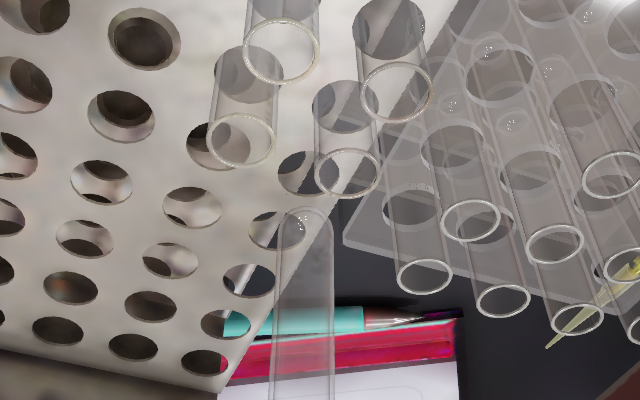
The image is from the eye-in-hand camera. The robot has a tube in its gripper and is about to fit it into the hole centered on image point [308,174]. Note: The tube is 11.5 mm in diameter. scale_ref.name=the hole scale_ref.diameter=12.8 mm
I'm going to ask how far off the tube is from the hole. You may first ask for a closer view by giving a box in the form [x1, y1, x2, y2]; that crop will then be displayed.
[160, 70, 470, 380]
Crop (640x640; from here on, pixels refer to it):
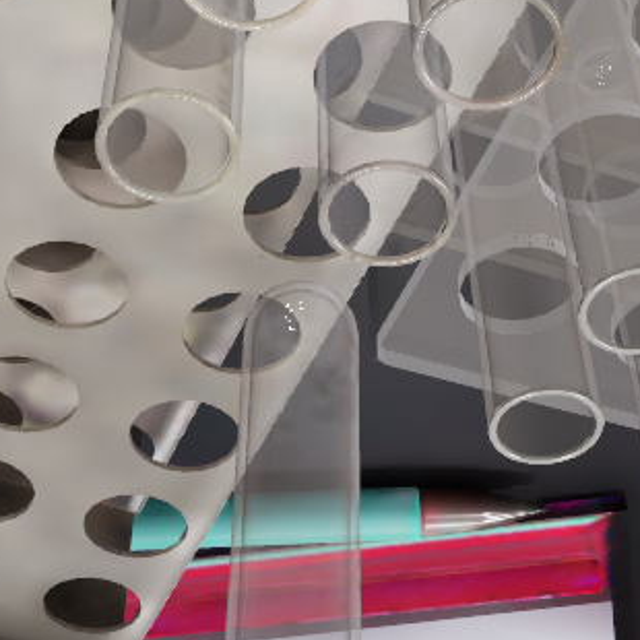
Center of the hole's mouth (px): x=306, y=215
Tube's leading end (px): x=302, y=294
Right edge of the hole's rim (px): x=371, y=215
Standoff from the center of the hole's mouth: 2 mm
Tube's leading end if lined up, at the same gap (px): x=306, y=229
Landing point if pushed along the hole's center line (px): x=302, y=280
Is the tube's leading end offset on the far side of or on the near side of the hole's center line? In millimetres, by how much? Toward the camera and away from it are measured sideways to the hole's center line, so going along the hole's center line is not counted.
9 mm to the far side
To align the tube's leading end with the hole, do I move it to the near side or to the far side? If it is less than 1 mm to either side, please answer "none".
Near side
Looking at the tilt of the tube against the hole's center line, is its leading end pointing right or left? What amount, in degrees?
1° right
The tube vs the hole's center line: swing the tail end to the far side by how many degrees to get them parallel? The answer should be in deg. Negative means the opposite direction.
-3
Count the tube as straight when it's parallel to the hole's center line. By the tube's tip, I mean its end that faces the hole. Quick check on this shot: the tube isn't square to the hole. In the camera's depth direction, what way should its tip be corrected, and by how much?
Away from the camera, 3°
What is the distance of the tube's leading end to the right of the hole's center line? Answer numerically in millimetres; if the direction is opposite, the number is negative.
0
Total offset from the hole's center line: 9 mm
